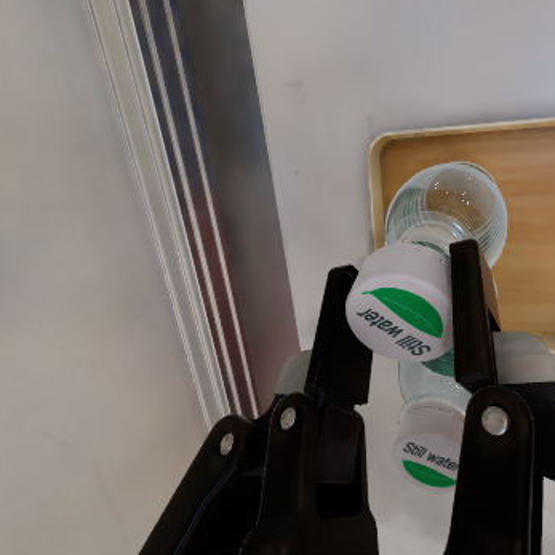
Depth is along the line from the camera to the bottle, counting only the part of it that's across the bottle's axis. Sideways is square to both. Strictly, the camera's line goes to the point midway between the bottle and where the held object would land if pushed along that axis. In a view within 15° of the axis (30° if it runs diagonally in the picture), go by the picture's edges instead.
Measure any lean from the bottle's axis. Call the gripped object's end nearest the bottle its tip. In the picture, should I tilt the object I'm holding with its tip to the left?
No

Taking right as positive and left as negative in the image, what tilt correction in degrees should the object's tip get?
7°

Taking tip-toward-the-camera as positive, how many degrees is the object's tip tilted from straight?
12 degrees

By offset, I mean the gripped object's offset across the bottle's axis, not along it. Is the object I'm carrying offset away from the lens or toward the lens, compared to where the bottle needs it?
It's offset away from the lens.

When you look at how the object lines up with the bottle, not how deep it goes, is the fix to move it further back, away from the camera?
No
